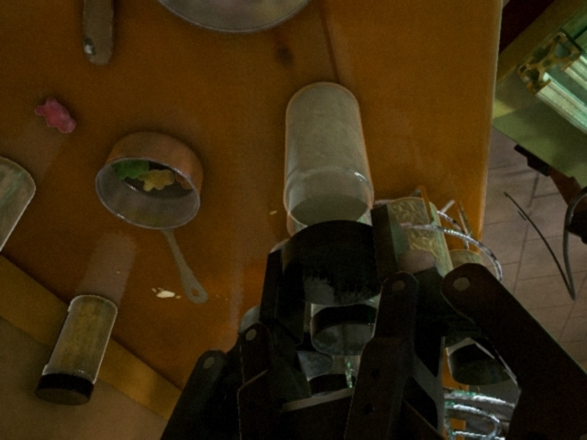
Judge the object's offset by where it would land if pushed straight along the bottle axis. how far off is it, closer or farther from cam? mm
closer, 3 mm

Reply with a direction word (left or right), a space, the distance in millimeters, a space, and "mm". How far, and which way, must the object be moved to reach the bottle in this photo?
left 2 mm

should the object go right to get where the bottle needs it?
no

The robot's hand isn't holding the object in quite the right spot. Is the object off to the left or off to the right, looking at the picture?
It's off to the right.
